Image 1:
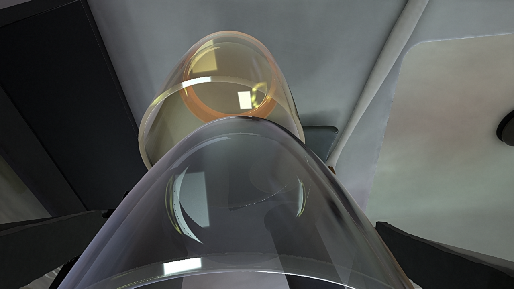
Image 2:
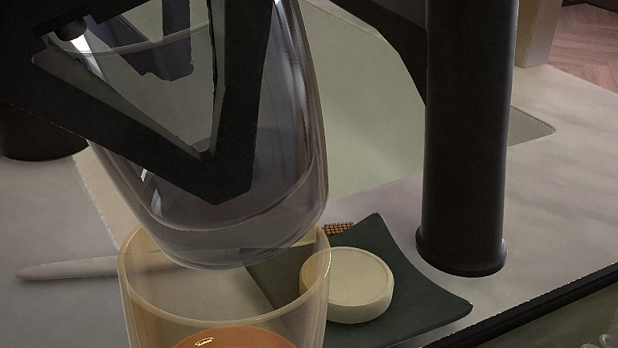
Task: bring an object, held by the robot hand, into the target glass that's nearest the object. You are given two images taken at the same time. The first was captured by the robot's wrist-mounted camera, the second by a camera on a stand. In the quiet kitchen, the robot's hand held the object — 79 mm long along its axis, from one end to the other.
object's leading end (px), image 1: (242, 184)
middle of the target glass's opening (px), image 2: (225, 248)

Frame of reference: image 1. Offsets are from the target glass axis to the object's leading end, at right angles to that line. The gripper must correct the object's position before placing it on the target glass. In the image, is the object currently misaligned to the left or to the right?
To the right

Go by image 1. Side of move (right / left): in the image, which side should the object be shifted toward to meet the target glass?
Left
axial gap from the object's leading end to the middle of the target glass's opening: 9.7 mm
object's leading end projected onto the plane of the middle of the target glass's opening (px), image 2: (242, 230)
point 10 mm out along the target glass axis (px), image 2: (225, 224)

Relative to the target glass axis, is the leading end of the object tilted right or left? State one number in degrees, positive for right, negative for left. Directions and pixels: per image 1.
1
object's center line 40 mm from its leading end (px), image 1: (241, 253)
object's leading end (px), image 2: (242, 207)
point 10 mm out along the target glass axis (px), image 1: (221, 169)
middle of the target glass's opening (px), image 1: (223, 154)
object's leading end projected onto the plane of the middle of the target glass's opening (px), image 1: (242, 169)
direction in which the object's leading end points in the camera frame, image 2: [0.21, 0.78, 0.59]

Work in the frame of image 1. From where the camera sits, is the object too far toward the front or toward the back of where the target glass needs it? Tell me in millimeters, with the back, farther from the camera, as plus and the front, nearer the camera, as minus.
+8.2 mm

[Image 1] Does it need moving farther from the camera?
No.
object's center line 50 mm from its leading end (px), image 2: (195, 82)
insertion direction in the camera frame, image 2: [-0.04, 0.86, 0.51]

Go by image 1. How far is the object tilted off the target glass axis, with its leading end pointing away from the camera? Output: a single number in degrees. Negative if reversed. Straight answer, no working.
16

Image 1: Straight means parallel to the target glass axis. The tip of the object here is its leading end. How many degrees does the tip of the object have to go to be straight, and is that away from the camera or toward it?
16°, toward the camera

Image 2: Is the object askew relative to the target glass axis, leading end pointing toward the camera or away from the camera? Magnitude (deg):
away, 5°

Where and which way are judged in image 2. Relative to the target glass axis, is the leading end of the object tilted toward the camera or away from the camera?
away

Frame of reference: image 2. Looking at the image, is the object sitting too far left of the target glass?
No

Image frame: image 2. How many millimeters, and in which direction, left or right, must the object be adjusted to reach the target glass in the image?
6.0 mm, left

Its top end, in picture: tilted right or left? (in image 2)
left

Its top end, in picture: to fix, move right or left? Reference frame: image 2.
right
